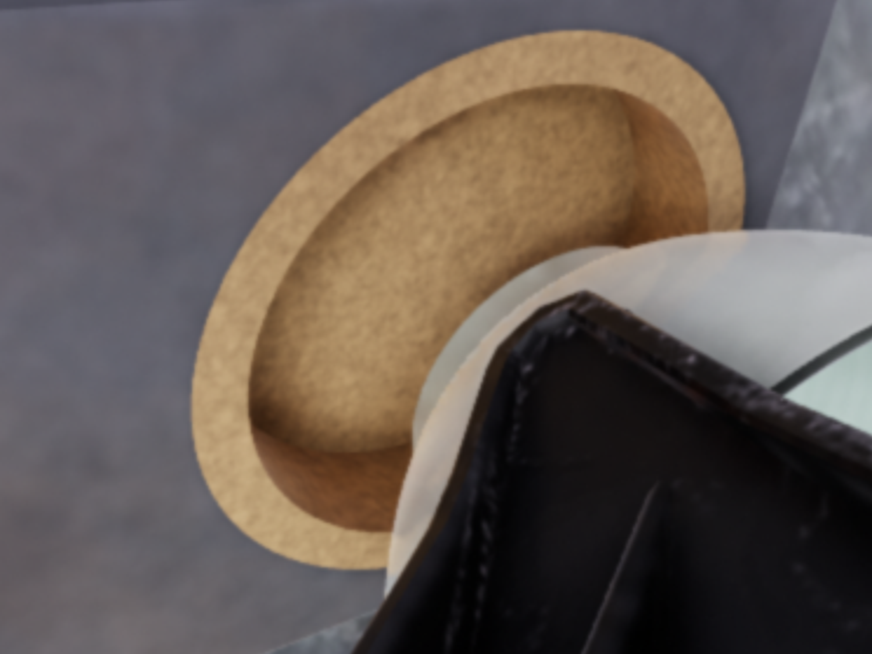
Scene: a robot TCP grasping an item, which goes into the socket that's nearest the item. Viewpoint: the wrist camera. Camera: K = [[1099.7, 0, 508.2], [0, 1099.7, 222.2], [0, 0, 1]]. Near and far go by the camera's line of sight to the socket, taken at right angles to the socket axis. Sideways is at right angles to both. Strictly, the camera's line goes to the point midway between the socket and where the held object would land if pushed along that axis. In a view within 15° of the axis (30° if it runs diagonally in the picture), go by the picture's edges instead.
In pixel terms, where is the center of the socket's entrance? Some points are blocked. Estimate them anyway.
(502, 327)
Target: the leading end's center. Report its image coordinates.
(550, 381)
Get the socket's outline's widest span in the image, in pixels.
539
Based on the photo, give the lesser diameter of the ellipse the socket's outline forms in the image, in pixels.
348
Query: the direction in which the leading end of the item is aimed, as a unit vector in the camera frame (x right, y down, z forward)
[-0.53, -0.50, 0.69]
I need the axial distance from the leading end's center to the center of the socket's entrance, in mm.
2
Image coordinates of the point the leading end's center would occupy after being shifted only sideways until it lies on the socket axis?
(509, 335)
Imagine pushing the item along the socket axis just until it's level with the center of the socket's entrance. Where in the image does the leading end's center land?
(543, 373)
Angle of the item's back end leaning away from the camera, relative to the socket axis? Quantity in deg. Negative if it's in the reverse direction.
0
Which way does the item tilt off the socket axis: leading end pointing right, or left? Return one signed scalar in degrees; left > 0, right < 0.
0
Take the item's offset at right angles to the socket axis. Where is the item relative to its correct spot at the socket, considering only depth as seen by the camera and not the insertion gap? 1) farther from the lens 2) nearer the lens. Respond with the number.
1
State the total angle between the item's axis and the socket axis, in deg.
0
